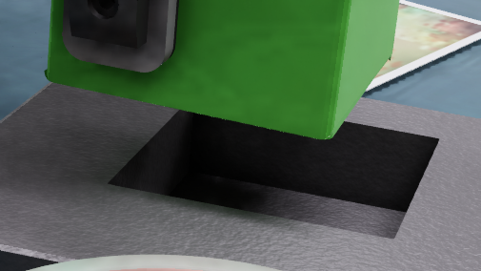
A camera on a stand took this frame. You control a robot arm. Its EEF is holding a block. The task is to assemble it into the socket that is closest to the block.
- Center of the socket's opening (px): (285, 159)
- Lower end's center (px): (229, 69)
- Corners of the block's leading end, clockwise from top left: (43, 80), (147, 10), (391, 60), (329, 141)
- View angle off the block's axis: 72°
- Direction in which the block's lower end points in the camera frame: [-0.14, 0.91, 0.39]
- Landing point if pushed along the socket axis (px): (221, 159)
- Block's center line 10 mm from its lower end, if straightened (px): (233, 27)
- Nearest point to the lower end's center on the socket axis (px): (294, 70)

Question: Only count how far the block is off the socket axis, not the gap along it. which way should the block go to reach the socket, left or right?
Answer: right

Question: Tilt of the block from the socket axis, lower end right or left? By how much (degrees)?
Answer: Left, 1°

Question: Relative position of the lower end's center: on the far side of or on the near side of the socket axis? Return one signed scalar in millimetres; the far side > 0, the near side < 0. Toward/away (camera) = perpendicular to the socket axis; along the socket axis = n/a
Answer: -3.8

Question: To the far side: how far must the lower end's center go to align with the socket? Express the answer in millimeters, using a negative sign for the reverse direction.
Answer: 3.8

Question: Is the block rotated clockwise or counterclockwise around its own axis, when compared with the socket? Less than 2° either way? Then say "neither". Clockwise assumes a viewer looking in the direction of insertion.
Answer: neither

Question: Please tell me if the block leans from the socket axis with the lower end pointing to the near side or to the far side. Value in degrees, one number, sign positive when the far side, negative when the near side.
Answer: -1

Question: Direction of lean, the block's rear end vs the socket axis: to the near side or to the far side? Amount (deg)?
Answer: Far side, 1°

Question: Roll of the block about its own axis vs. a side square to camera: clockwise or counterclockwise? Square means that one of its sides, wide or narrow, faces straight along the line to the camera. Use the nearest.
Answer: Clockwise
